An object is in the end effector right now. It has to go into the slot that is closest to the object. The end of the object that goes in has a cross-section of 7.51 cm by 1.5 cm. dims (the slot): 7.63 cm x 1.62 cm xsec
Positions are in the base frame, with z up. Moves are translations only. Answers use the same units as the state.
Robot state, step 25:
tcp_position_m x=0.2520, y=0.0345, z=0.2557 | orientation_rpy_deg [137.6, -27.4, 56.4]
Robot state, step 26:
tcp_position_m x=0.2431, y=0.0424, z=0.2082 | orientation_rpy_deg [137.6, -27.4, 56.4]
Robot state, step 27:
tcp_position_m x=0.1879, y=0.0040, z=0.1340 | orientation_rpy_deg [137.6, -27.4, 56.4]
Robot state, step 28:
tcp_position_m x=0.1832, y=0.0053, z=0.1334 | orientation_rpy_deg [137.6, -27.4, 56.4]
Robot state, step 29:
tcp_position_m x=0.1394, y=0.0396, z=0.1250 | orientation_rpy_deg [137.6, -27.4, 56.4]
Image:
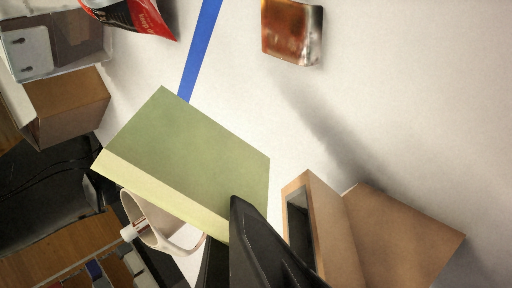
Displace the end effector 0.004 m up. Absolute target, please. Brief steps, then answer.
Now at x=0.1394, y=0.0396, z=0.1250
Move by x=0.0000, y=0.0000, z=0.0040
x: 0.1394 + 0.0000 = 0.1394
y: 0.0396 + 0.0000 = 0.0396
z: 0.1250 + 0.0040 = 0.1290
Answer: x=0.1394, y=0.0396, z=0.1290

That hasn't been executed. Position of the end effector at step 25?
x=0.2520, y=0.0345, z=0.2557
